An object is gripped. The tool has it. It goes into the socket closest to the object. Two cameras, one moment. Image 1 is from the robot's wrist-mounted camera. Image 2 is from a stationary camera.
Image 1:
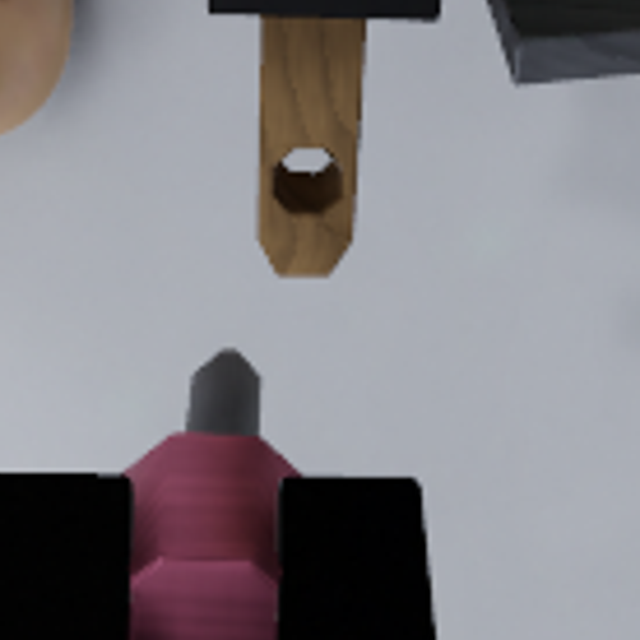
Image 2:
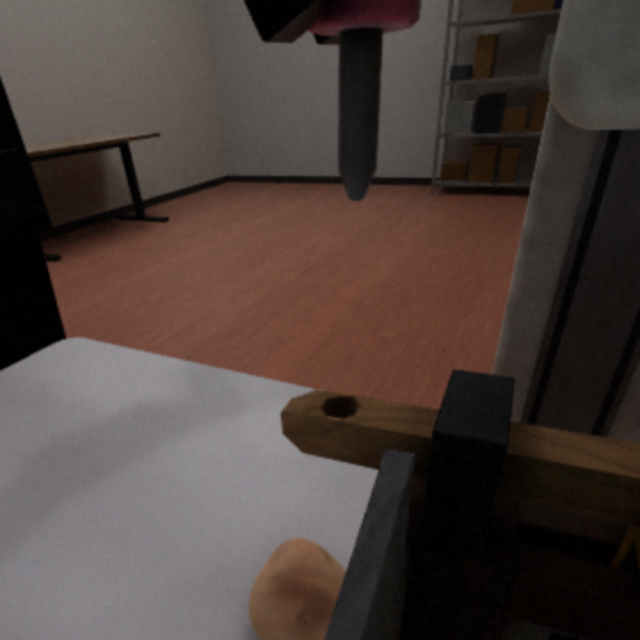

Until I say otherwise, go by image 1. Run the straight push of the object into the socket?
No. Shift the object 6.4 mm right and 0.7 mm to the far side. Then push it straight in.
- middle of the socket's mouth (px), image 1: x=307, y=181
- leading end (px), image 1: x=229, y=359
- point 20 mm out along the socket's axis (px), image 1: x=312, y=288
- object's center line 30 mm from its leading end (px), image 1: x=205, y=622
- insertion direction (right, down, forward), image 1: [-0.01, -0.58, 0.81]
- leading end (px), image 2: x=356, y=200
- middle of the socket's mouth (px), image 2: x=340, y=406
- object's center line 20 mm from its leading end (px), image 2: x=361, y=19
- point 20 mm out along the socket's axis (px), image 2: x=339, y=296
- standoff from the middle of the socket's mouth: 32.2 mm
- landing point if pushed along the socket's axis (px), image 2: x=354, y=389
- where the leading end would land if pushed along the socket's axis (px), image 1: x=237, y=174
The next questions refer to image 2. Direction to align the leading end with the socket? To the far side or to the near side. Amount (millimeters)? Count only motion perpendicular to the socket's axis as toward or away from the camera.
near side, 5.9 mm
